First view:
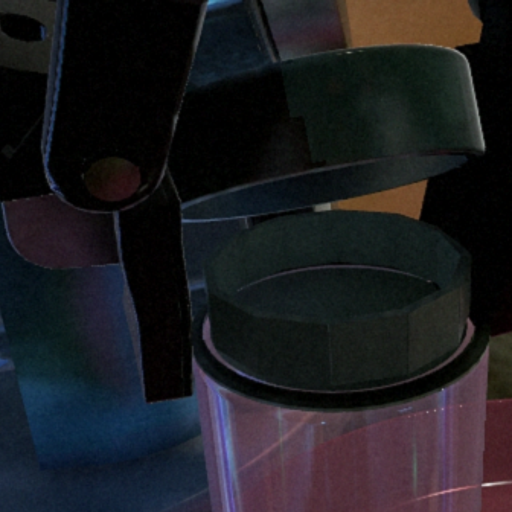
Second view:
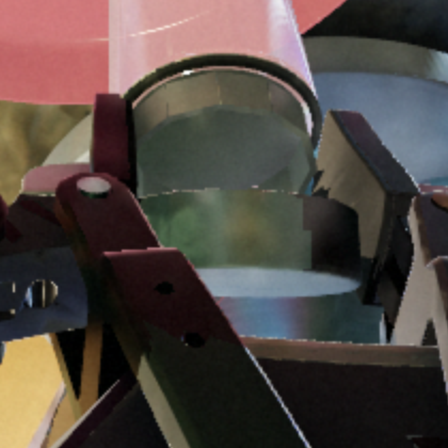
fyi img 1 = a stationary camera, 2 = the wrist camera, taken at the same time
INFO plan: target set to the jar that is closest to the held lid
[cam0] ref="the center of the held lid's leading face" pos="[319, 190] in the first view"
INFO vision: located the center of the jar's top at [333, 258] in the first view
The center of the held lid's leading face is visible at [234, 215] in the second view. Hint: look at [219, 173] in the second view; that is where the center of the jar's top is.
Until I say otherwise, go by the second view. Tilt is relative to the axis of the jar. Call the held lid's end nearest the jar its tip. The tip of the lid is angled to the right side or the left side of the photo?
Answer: It is angled to the right side.
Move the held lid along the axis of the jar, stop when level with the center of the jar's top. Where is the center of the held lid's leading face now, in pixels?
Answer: [228, 171]
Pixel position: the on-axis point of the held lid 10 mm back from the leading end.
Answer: [235, 270]
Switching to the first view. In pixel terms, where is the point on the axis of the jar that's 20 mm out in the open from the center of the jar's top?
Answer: [327, 119]
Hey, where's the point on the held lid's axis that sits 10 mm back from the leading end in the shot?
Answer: [306, 117]
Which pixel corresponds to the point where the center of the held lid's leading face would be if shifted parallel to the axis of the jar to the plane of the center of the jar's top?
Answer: [323, 262]
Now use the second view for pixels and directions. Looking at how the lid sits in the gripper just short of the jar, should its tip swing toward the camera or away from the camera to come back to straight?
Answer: Its tip should swing 27° away from the camera.
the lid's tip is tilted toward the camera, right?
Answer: yes
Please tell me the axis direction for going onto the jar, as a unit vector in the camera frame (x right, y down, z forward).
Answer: [0.00, -0.68, 0.73]
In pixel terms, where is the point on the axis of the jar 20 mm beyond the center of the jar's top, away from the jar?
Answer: [229, 259]
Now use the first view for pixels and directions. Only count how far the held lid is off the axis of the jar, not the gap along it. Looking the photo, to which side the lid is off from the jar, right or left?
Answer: Left
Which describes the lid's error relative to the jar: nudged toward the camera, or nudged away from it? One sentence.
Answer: It's nudged toward the camera.
